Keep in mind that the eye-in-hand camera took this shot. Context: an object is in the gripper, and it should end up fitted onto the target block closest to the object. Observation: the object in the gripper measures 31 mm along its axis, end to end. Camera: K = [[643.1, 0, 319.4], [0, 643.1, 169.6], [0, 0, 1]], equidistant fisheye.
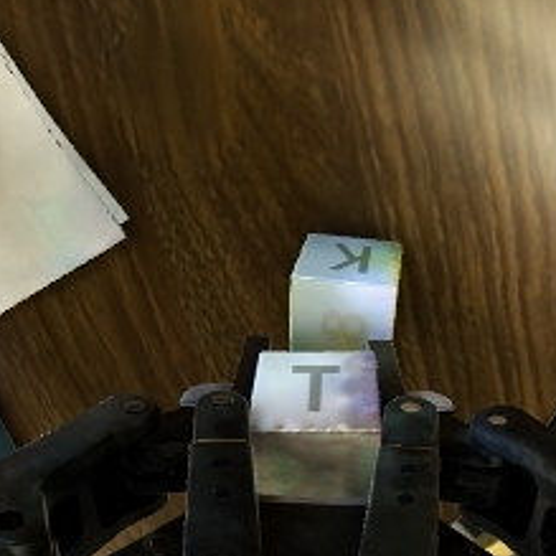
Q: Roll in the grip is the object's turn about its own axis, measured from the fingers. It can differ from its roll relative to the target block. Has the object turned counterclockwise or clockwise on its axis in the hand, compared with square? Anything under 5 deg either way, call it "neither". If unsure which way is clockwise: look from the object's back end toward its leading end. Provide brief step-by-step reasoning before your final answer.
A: Across its leading end, its midline runs from (262, 393) to (373, 394)
Square in the fingers, that would run from (262, 392) to (373, 396)
So it's rolled about 2° counterclockwise
=> neither
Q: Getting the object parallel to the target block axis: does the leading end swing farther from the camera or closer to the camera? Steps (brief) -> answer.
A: If it were straight, the object would be seen about 42° from end-on
It's seen about 39° from end-on
Its back end leans 42 - 39 = 3° closer to the camera, so its leading end points farther from the camera
=> Closer
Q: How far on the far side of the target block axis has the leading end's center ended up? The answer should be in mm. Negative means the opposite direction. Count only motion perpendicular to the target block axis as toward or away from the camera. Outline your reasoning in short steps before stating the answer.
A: Leading end at (318, 394), target block at (340, 326)
Gap along the axis ≈ 19.8 mm
Pushed straight on, it lands at (329, 351)
Its miss has a component of 27.1 px farther from the camera
Scale that way ≈ 2.79 px/mm
Offset = 27.1 / 2.79 = 9.7 mm
=> 9.7
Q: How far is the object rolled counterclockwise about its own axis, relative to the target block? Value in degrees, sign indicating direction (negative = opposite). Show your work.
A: Across its leading end, its midline runs from (262, 393) to (373, 394)
Matched to the target block, that would run from (262, 392) to (373, 396)
So it's rolled about 3° counterclockwise
=> 3
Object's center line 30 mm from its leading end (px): (314, 475)
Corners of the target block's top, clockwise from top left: (289, 275), (397, 287), (388, 372), (289, 360)
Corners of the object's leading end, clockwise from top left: (259, 348), (375, 349), (372, 435), (265, 434)
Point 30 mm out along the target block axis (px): (323, 394)
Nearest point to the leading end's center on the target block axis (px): (329, 368)
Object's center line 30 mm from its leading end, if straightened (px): (295, 476)
